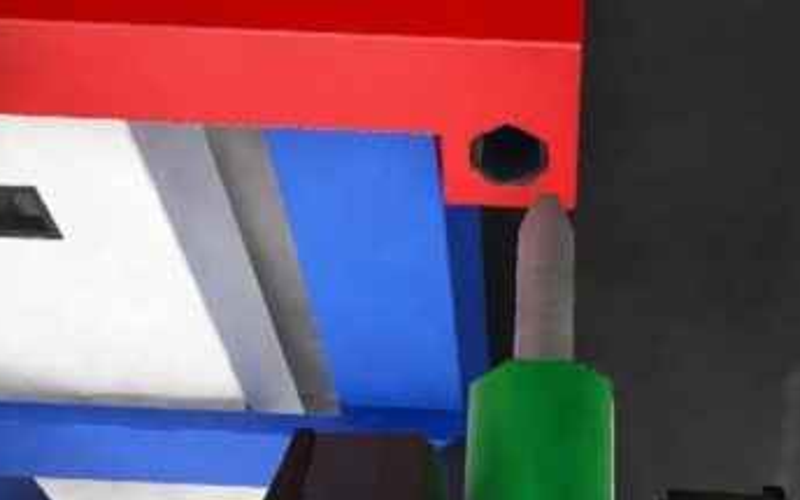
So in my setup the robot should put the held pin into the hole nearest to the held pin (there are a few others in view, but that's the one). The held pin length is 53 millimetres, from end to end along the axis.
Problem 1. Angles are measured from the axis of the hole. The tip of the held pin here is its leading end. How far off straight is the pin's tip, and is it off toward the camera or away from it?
7°, toward the camera
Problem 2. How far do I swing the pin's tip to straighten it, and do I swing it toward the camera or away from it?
7°, away from the camera
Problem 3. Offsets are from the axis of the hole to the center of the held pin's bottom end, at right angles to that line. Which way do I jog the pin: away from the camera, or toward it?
away
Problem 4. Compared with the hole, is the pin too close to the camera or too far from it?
Too close
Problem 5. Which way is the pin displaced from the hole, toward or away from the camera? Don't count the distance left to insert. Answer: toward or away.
toward
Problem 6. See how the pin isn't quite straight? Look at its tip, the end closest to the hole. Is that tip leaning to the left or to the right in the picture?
Left
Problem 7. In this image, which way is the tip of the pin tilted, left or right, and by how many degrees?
Left, 2 degrees
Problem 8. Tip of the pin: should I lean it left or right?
Right.
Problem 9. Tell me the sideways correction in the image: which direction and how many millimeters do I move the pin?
Left, 4.7 mm
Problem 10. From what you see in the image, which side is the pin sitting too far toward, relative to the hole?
The right
